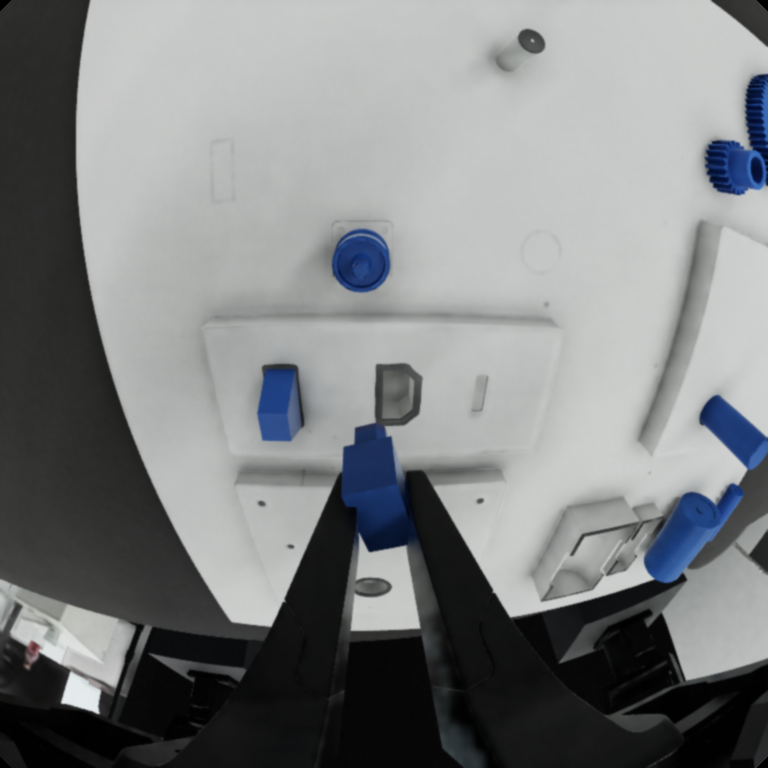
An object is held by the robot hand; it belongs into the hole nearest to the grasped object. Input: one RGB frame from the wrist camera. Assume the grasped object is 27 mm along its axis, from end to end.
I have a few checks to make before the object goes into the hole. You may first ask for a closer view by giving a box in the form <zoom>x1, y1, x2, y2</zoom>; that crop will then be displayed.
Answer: <zoom>280, 320, 550, 590</zoom>
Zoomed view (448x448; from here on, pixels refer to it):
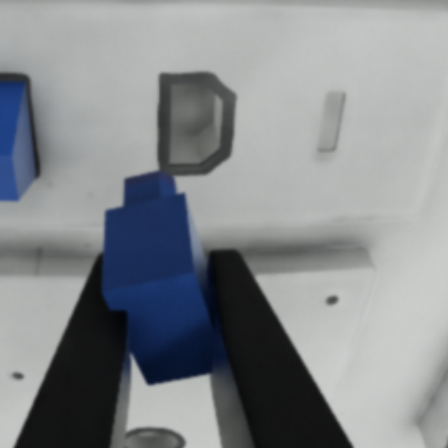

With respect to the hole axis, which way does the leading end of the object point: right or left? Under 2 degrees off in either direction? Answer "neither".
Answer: neither

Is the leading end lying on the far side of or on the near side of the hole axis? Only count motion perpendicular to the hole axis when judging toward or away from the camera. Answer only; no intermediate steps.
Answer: Far side

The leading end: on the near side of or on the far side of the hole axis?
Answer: Far side

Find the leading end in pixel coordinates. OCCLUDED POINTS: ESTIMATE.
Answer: [160, 212]

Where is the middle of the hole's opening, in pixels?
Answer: [195, 126]

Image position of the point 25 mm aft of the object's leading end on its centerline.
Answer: [168, 325]

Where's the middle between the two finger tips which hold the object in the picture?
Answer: [158, 267]

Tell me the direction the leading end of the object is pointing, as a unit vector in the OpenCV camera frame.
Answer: [-0.06, -0.48, 0.88]

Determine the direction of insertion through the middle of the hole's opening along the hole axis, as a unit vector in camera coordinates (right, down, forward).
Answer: [-0.04, -0.48, 0.88]

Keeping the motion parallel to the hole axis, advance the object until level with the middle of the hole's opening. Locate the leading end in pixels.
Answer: [157, 142]
